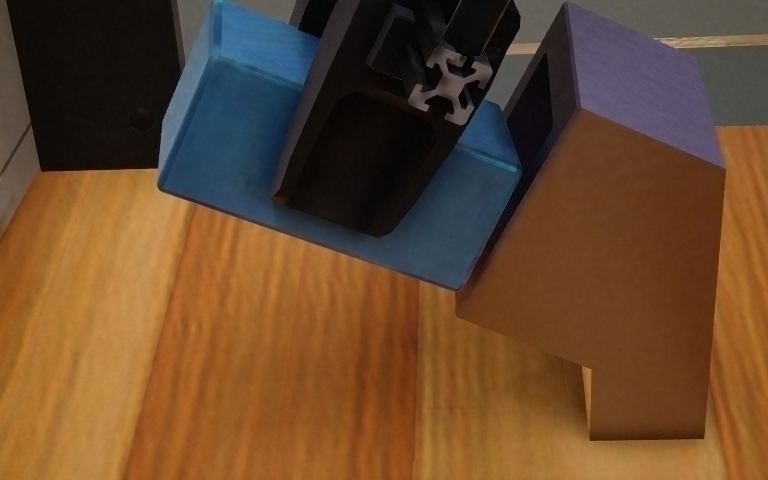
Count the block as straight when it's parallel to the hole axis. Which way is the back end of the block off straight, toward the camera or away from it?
Toward the camera, by 5°.
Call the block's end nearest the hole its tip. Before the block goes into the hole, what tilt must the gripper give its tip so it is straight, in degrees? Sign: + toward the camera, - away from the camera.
+5°
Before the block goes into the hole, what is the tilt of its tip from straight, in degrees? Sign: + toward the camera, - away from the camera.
-5°
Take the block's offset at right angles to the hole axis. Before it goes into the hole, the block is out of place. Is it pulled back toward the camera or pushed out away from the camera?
Pulled back
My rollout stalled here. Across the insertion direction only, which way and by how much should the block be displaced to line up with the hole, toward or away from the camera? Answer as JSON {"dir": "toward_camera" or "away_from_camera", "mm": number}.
{"dir": "away_from_camera", "mm": 3.3}
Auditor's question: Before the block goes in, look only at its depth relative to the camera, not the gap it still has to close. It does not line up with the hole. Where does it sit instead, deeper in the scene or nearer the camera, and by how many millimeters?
Nearer the camera, 3.3 mm
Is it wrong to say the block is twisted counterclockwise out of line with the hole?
No
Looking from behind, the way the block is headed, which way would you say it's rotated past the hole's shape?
Counterclockwise.
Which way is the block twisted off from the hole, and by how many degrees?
Counterclockwise, 7°
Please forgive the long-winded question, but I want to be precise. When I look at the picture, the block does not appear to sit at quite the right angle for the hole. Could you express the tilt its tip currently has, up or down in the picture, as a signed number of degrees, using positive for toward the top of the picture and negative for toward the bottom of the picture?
+2°
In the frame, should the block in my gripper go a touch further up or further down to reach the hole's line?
up
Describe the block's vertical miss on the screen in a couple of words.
Too far down
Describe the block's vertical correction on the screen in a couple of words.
Move it up
